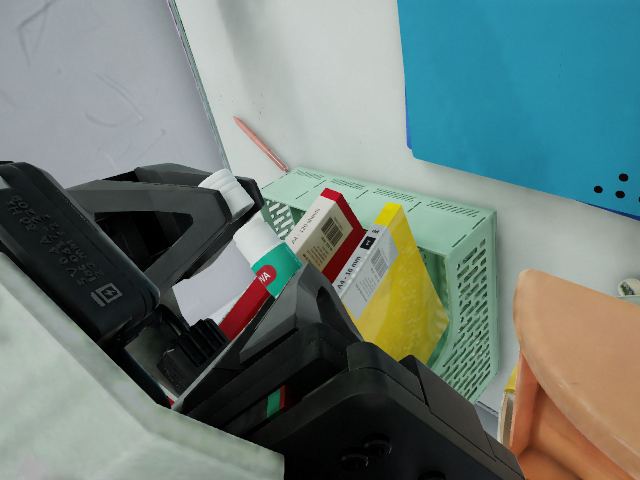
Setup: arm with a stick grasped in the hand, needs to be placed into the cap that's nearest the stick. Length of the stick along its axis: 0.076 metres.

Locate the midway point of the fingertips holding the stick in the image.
(298, 291)
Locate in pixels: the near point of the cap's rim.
(235, 213)
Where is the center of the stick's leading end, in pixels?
(246, 227)
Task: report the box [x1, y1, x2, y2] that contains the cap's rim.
[222, 203, 253, 227]
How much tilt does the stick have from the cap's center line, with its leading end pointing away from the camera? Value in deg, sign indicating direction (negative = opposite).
5
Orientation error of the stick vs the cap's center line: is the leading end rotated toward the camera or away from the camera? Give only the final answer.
Away
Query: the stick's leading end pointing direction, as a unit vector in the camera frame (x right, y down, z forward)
[-0.62, -0.78, 0.07]
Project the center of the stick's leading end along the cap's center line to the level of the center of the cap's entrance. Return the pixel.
(236, 214)
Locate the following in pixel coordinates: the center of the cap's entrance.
(237, 215)
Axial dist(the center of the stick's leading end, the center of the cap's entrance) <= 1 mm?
No
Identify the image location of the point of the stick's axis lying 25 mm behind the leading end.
(280, 270)
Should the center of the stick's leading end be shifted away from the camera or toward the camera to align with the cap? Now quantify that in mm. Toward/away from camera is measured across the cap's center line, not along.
Hard to tell from this view: probably between 3 mm toward and 10 mm away. I'd look again from closer, or from another side.
